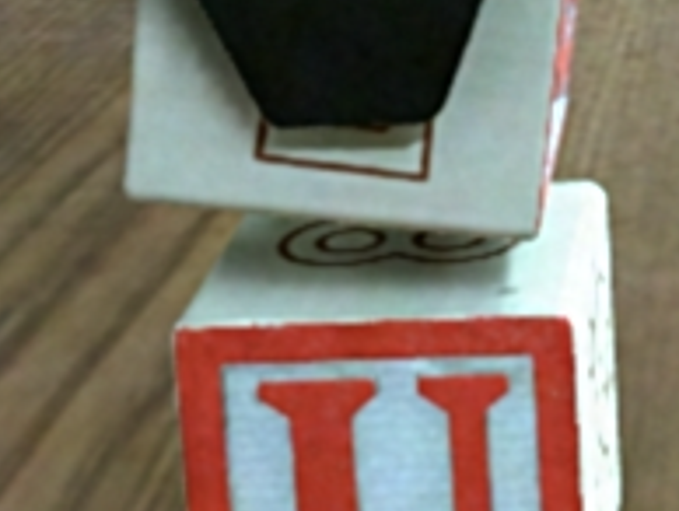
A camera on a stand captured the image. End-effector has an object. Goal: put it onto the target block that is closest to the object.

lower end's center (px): [359, 162]
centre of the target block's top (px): [402, 246]
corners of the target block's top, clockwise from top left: [250, 190], [605, 179], [576, 311], [166, 325]
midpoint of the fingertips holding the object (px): [372, 30]
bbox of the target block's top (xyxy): [166, 179, 605, 325]
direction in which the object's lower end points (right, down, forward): [-0.13, 0.97, 0.21]
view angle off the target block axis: 70 degrees
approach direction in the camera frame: [0.02, 0.98, 0.21]
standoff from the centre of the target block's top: 7.2 mm
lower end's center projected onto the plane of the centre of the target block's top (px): [364, 249]
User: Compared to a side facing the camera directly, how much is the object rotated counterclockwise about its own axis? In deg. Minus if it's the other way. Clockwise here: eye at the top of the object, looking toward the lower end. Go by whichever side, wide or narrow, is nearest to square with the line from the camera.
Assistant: -6
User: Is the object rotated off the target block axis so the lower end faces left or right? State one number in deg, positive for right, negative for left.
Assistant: -8
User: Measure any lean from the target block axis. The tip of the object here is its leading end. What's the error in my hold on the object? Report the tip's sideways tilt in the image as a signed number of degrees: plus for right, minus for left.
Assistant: -8°
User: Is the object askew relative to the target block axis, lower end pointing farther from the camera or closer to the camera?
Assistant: farther
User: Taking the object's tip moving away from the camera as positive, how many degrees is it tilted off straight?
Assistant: 2°
